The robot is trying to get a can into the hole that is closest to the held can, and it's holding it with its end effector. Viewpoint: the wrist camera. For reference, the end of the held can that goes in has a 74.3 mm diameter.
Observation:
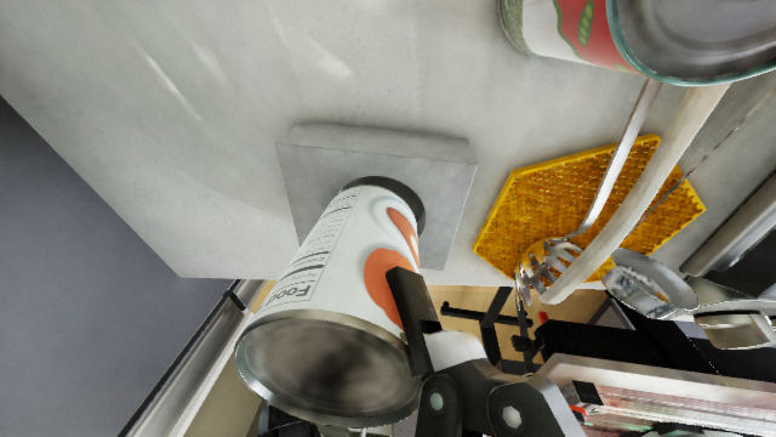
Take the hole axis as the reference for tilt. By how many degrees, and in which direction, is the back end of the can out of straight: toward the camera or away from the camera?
10°, toward the camera
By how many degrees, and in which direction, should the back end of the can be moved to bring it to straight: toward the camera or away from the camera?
10°, away from the camera
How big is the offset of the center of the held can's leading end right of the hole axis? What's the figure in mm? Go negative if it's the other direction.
-4.8
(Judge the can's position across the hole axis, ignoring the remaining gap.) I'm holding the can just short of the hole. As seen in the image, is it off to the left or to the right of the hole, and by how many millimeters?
To the left, 4.8 mm
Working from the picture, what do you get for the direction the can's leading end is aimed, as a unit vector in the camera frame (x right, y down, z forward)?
[0.08, -0.48, 0.87]
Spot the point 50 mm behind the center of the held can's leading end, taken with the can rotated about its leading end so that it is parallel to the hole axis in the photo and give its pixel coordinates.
x=356, y=280
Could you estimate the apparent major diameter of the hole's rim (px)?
94 px
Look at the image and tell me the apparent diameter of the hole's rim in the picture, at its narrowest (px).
74 px
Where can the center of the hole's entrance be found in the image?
x=378, y=218
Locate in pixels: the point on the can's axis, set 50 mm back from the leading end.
x=358, y=271
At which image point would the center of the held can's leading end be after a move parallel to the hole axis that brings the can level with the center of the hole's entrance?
x=373, y=216
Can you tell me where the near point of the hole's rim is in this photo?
x=389, y=177
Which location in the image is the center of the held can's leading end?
x=370, y=228
